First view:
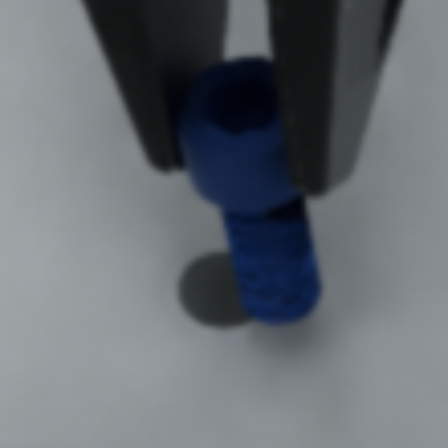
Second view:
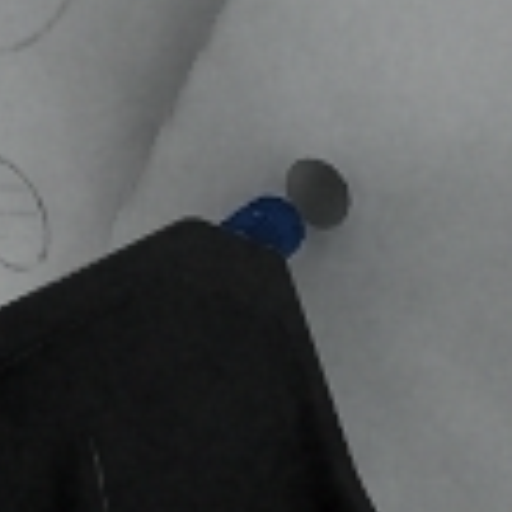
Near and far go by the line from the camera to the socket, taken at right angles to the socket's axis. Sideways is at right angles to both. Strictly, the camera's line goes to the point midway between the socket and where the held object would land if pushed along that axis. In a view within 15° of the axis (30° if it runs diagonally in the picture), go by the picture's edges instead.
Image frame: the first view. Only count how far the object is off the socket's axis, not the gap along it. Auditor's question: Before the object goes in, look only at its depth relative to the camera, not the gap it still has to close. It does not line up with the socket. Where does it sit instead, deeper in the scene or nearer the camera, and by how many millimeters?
Nearer the camera, 2.2 mm
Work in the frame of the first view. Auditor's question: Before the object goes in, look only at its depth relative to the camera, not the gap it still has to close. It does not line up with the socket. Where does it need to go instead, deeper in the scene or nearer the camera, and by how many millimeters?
Deeper in the scene, 2.2 mm
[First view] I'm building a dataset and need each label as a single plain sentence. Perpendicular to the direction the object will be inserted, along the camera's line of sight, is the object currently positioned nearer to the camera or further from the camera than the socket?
It is positioned nearer to the camera.
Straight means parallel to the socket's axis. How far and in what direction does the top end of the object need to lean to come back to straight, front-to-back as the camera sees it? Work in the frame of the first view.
6° toward the camera
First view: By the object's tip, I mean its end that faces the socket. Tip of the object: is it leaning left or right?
Right.
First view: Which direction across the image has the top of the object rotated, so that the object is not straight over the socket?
Left
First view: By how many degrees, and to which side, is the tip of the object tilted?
9° to the right
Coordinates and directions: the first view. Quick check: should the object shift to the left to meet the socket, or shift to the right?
It should shift to the left.
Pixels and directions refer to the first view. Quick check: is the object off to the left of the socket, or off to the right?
It's off to the right.
